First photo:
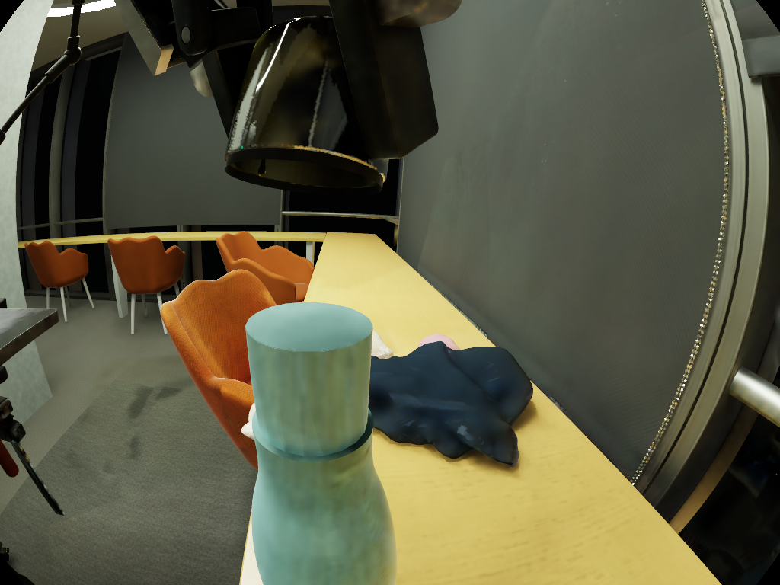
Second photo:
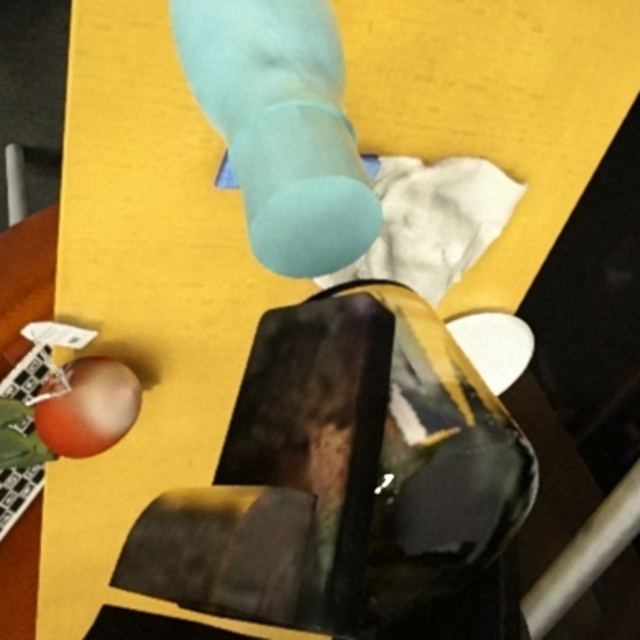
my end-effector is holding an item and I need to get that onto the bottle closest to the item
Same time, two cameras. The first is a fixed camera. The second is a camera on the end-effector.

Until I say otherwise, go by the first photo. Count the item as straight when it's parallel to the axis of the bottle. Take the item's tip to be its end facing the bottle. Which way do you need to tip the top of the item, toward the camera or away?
toward
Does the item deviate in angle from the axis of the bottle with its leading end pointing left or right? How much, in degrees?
6° left
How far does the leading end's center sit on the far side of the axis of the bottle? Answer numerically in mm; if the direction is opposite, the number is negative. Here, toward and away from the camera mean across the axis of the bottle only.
-0.7
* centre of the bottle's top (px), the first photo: x=309, y=321
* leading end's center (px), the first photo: x=303, y=182
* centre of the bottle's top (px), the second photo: x=318, y=231
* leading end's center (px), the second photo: x=344, y=357
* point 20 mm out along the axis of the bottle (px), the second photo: x=338, y=296
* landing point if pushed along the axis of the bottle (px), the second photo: x=308, y=233
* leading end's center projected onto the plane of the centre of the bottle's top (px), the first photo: x=300, y=322
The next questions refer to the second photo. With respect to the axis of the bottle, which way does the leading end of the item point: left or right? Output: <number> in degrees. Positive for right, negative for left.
-8
